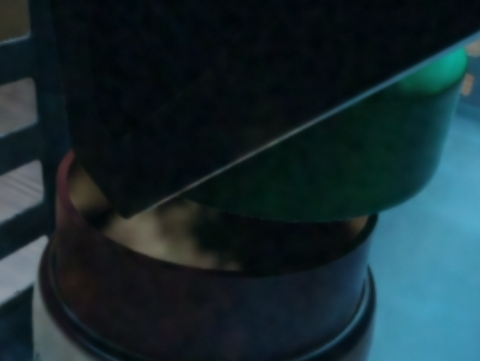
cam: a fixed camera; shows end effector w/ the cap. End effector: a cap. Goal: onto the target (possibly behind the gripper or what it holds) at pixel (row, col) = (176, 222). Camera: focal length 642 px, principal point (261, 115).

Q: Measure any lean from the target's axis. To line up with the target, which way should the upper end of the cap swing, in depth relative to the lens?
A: Away from the lens
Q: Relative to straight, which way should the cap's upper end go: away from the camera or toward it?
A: Its upper end should go away from the camera.
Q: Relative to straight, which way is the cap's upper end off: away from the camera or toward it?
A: Its upper end is off toward the camera.
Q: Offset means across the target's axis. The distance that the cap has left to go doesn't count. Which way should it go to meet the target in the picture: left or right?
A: Left
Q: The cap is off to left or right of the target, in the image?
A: Right
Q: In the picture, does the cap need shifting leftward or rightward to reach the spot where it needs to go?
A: It needs shifting leftward.
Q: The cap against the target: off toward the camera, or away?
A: away
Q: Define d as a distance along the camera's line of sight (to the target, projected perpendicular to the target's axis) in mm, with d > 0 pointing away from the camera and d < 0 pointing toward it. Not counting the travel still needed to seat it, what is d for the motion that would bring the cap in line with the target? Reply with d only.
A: -10.2
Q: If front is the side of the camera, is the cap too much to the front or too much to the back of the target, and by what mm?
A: Too much to the back, 10.2 mm.
